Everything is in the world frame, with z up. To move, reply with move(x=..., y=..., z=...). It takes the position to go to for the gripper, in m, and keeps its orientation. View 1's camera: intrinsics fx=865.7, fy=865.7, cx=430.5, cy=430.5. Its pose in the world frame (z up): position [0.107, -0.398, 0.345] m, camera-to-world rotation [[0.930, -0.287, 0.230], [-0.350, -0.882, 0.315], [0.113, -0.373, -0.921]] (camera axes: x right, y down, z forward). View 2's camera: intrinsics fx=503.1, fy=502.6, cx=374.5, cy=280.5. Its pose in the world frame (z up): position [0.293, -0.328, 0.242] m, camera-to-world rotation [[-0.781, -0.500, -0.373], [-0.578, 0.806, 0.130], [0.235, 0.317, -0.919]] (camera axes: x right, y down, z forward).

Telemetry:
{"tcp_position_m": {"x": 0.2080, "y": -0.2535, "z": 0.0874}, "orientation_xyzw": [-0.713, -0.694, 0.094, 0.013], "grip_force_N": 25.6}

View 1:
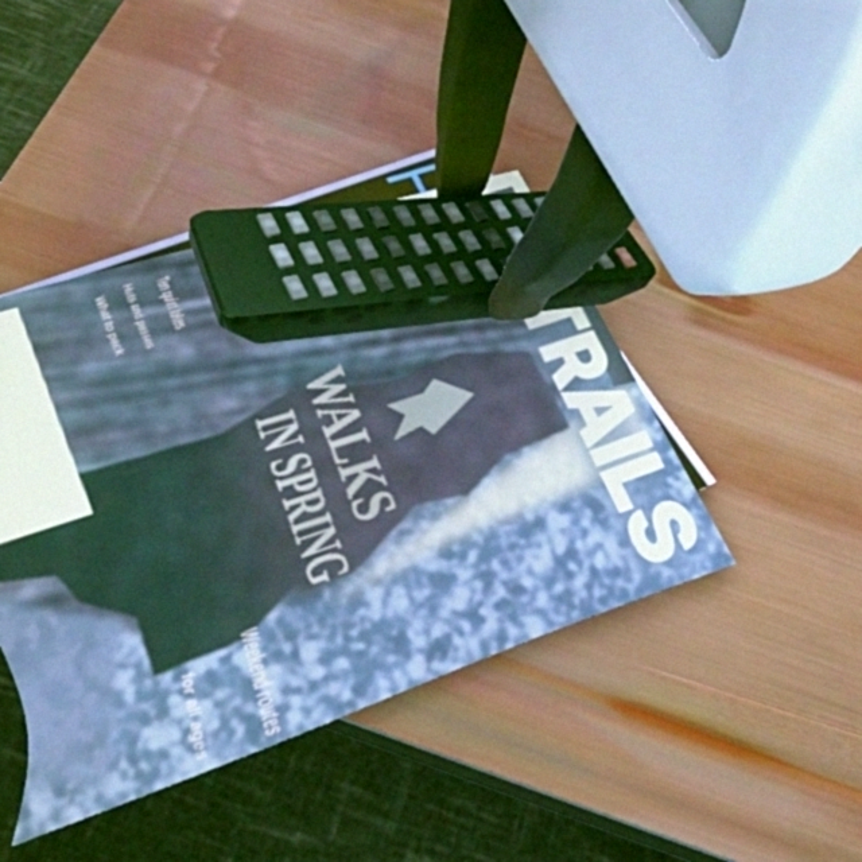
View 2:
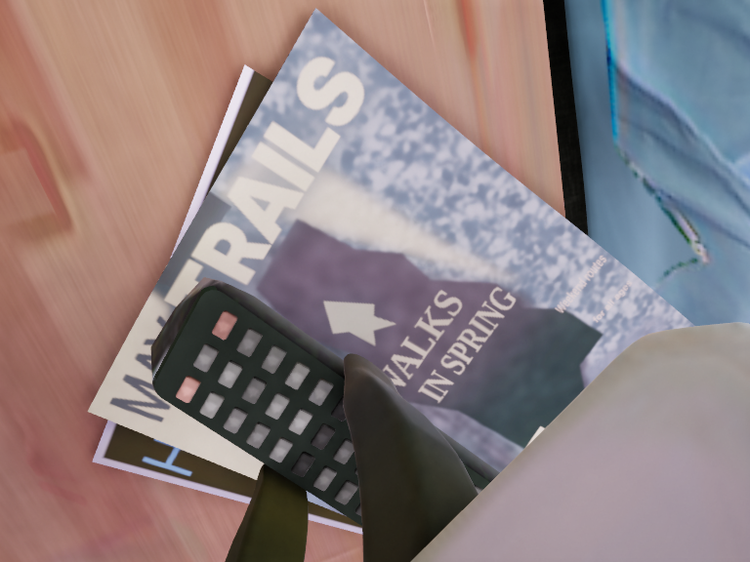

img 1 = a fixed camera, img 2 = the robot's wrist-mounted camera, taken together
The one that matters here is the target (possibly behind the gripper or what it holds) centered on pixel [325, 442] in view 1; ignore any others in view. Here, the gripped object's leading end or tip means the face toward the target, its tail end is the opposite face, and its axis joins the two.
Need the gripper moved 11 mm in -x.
move(x=0.1970, y=-0.2535, z=0.0874)
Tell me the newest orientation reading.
[-0.713, -0.694, 0.094, 0.013]
